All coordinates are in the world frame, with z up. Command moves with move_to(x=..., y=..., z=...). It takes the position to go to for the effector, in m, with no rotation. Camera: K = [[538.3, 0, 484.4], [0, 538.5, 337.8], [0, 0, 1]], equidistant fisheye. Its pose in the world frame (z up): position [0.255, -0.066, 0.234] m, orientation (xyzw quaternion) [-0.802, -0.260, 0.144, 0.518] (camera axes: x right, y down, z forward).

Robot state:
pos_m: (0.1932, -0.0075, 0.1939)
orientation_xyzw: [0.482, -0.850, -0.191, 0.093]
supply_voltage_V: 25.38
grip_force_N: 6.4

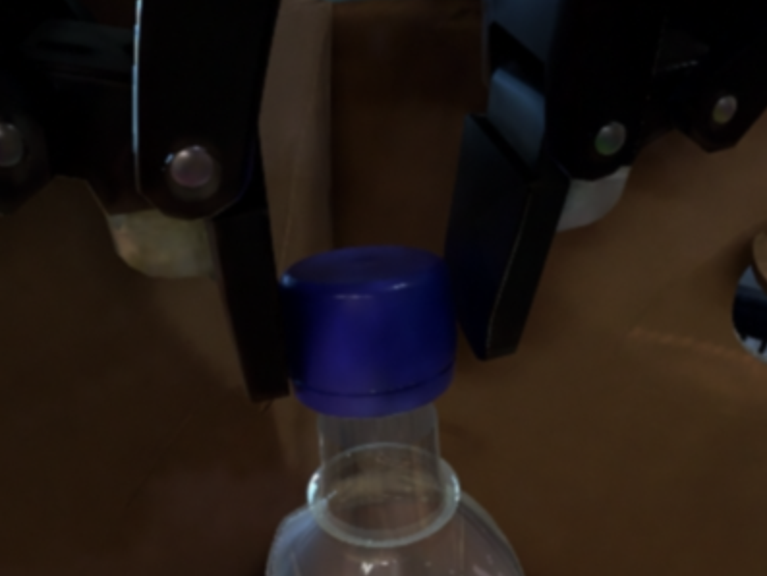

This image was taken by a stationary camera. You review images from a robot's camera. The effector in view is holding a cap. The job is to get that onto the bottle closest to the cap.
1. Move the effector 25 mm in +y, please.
move_to(x=0.1932, y=0.0175, z=0.1939)

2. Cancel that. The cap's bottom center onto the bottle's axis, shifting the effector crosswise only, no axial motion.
move_to(x=0.1930, y=-0.0070, z=0.1939)
